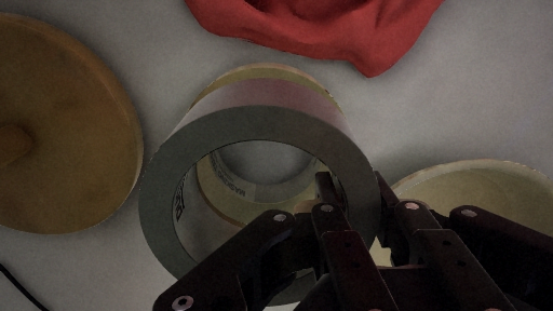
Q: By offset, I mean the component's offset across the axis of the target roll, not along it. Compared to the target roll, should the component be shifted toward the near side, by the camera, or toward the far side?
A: Toward the far side, 6.7 mm.
